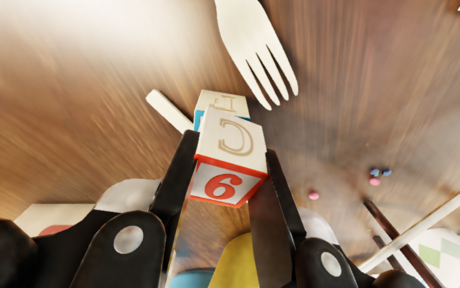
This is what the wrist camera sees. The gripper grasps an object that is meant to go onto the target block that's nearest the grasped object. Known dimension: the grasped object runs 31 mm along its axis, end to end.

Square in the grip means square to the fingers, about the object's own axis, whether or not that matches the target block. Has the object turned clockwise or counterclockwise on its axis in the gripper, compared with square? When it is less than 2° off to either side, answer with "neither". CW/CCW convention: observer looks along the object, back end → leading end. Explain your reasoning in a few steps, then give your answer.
Across its leading end, its midline runs from [198, 128] to [248, 145]
Square in the fingers, that would run from [198, 130] to [249, 143]
So it's rolled about 6° clockwise
So: Clockwise

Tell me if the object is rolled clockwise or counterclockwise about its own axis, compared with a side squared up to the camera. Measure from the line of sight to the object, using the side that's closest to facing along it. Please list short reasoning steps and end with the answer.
Across its leading end, its midline runs from [198, 128] to [248, 145]
Square to the camera, that would run from [197, 134] to [251, 139]
So it's rolled about 17° clockwise
So: Clockwise

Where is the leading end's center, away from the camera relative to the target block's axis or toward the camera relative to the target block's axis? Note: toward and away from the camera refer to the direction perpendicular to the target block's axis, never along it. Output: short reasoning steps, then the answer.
Leading end at [224, 137], target block at [219, 137]
Gap along the axis ≈ 2.3 mm
Pushed straight on, it lands at [224, 134]
Its miss has a component of 3.2 px toward the camera
Scale that way ≈ 1.52 px/mm
Offset = 3.2 / 1.52 = 2.1 mm
So: Toward

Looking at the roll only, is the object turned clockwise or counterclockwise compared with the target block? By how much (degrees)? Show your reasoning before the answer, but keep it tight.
Across its leading end, its midline runs from [198, 128] to [248, 145]
Matched to the target block, that would run from [197, 133] to [250, 141]
So it's rolled about 13° clockwise
So: 13° clockwise

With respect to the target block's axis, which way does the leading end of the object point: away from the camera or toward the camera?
Toward

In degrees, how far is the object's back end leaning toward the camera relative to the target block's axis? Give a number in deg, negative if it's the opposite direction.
-7
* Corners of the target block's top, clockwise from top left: [193, 109], [251, 118], [240, 159], [191, 153]
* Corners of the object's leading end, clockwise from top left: [207, 104], [262, 125], [237, 161], [192, 147]
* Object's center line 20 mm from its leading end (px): [221, 166]
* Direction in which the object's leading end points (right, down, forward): [0.04, -0.69, 0.73]
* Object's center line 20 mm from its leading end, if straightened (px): [223, 162]
